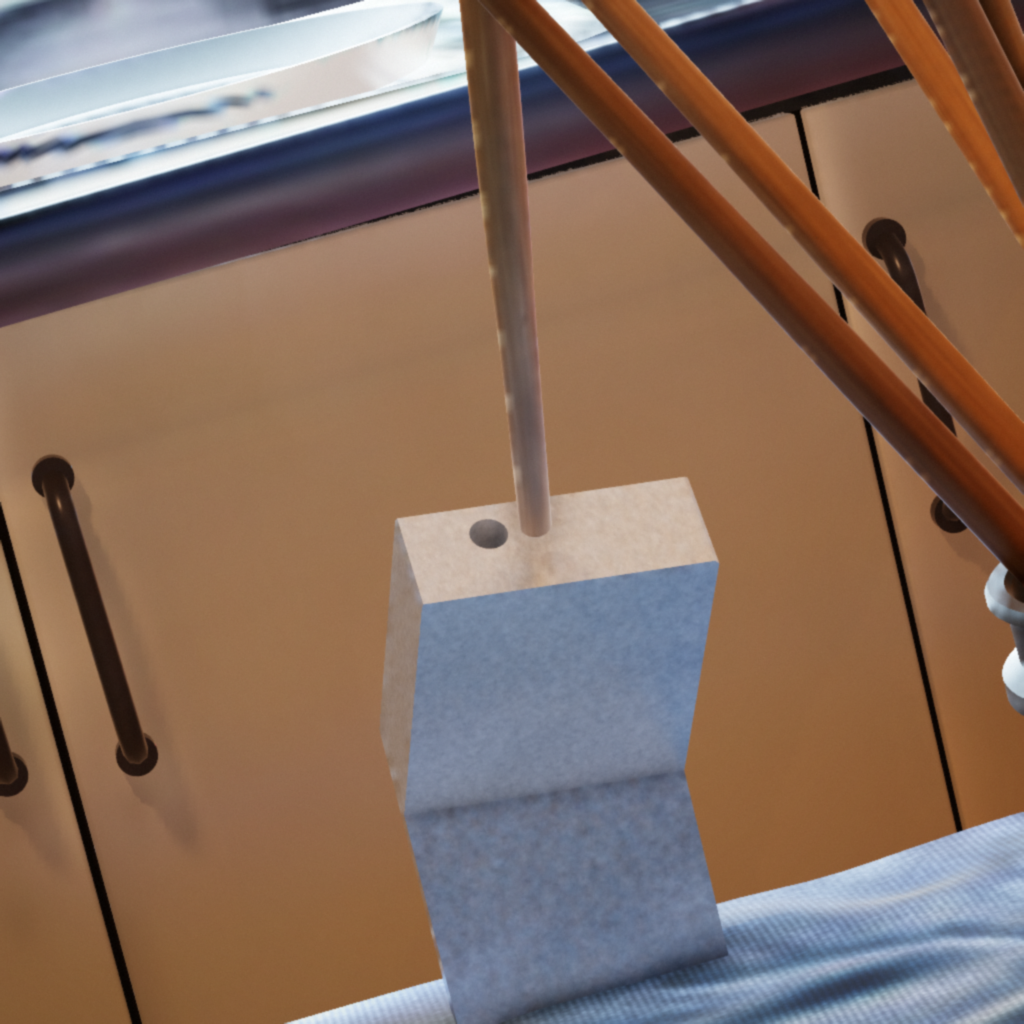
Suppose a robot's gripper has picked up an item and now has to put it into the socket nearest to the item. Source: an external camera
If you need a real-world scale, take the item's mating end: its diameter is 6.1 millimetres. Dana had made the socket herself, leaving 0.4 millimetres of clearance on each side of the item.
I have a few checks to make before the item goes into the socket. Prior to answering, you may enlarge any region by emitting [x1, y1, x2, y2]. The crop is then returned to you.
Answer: [400, 400, 600, 600]
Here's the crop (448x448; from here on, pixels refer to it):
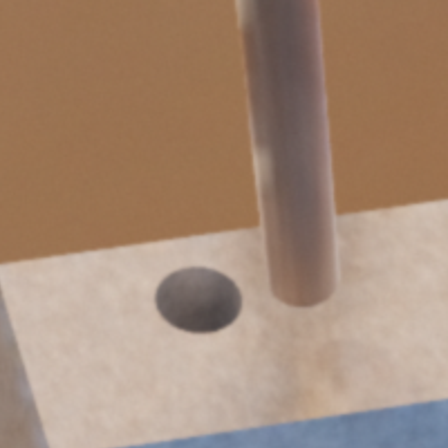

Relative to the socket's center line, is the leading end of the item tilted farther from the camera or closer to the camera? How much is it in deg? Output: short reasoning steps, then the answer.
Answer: If it were straight, the item would be seen about 41° from end-on
It's seen about 35° from end-on
Its tail end leans 41 - 35 = 6° closer to the camera, so its leading end points farther from the camera
Answer: farther, 6°

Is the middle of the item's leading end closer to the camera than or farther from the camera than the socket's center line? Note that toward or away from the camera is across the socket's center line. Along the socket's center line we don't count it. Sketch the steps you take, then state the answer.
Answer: Leading end at [304, 286], socket at [198, 299]
Gap along the axis ≈ 4.4 mm
Pushed straight in, it lands at [300, 323]
Its miss has a component of 11.9 px closer to the camera
Scale that way ≈ 9.62 px/mm
Offset = 11.9 / 9.62 = 1.2 mm
Answer: closer

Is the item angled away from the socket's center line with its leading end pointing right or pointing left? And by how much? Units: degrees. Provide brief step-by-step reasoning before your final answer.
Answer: Leading end at [304, 286]
30 mm back along its center line: [283, 62]
If it were straight, that would be at [333, 30]
The difference has a component of 47.2 px left
At about 13.18 px/mm, that's 47.2 / 13.18 = 3.6 mm
Its tail end leans asin(3.6 / 30) = 7° that way, so its leading end points right
Answer: right, 7°
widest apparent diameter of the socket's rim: 88 px
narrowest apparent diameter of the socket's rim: 66 px
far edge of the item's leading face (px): [306, 256]
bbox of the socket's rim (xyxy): [155, 266, 242, 333]
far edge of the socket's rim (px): [202, 266]
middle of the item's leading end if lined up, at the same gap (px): [202, 263]
